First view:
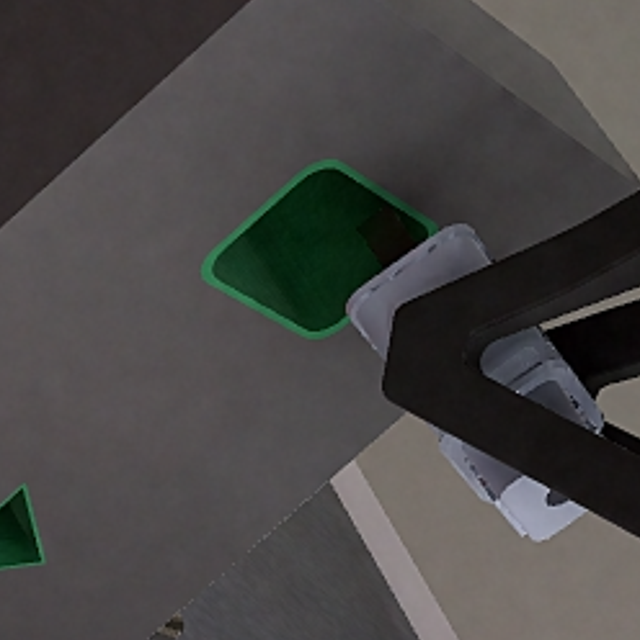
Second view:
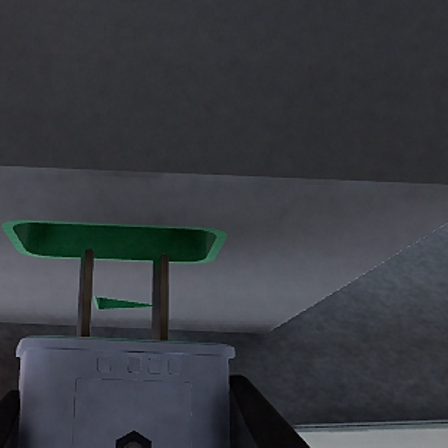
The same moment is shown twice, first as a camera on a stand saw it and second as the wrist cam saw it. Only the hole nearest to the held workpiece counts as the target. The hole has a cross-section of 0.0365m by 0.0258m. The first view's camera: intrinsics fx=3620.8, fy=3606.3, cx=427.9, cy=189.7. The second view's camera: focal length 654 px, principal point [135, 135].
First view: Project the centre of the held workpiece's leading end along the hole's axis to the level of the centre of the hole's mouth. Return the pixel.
[373, 215]
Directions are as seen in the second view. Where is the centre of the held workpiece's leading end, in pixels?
[124, 254]
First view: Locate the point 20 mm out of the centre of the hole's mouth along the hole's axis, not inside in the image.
[382, 342]
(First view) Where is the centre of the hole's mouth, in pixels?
[322, 251]
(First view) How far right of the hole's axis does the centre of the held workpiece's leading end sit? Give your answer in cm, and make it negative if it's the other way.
+1.0
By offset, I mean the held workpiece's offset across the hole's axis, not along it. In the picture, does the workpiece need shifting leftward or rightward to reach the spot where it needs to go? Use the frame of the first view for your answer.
It needs shifting leftward.
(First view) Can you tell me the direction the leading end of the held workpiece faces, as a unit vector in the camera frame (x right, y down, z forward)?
[-0.49, -0.69, 0.54]
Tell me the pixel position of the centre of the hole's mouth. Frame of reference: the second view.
[115, 244]
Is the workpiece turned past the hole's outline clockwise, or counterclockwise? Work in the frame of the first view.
clockwise
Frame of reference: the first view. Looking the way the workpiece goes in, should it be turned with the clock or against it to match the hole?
Against it
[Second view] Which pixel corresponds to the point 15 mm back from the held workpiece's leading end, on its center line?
[121, 344]
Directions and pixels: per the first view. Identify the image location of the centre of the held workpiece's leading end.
[386, 234]
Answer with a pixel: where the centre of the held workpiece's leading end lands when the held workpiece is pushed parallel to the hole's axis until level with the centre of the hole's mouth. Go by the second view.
[125, 231]
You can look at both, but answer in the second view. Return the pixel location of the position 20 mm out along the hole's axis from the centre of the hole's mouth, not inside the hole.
[109, 354]
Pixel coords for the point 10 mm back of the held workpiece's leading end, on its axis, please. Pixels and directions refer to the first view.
[417, 279]
